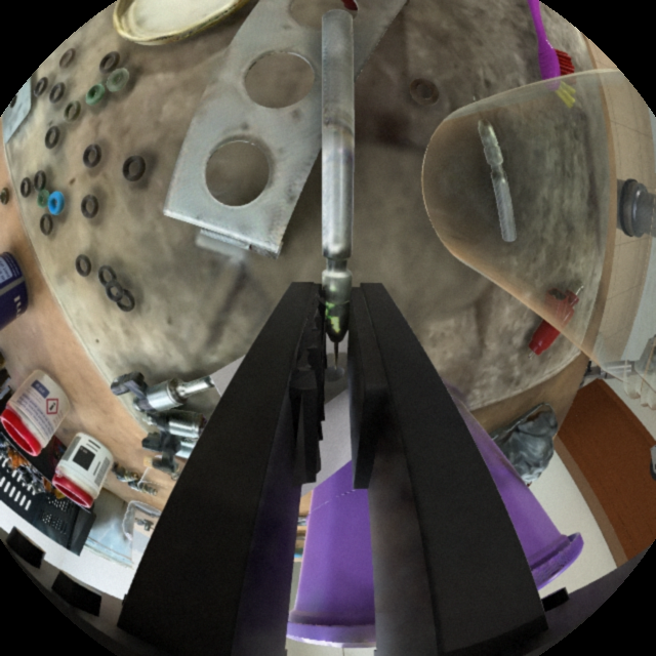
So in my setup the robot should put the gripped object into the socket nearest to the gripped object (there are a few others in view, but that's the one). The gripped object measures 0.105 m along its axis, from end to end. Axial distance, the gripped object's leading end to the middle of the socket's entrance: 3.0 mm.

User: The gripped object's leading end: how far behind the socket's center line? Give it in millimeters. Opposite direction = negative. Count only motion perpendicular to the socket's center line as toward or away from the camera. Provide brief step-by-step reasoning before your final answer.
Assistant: Leading end at [335, 370], socket at [332, 373]
Gap along the axis ≈ 3.0 mm
Pushed straight in, it lands at [337, 377]
Its miss has a component of 4.6 px toward the viewer
Scale that way ≈ 1.91 px/mm
Offset = 4.6 / 1.91 = 2.4 mm
Answer: -2.4

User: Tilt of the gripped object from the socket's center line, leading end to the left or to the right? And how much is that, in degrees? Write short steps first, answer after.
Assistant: Leading end at [335, 370]
50 mm back along its center line: [338, 207]
If it were straight, that would be at [294, 212]
The difference has a component of 43.8 px to the right
At about 4.07 px/mm, that's 43.8 / 4.07 = 10.8 mm
Its back end leans asin(10.8 / 50) = 12° that way, so its leading end points to the left
Answer: 12 deg left

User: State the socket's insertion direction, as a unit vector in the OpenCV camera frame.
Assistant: [0.22, 0.84, 0.50]

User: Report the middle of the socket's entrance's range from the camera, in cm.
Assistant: 9.1 cm

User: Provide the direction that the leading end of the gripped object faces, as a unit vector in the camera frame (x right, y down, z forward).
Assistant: [0.00, 0.86, 0.50]

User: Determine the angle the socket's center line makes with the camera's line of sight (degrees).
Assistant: 51
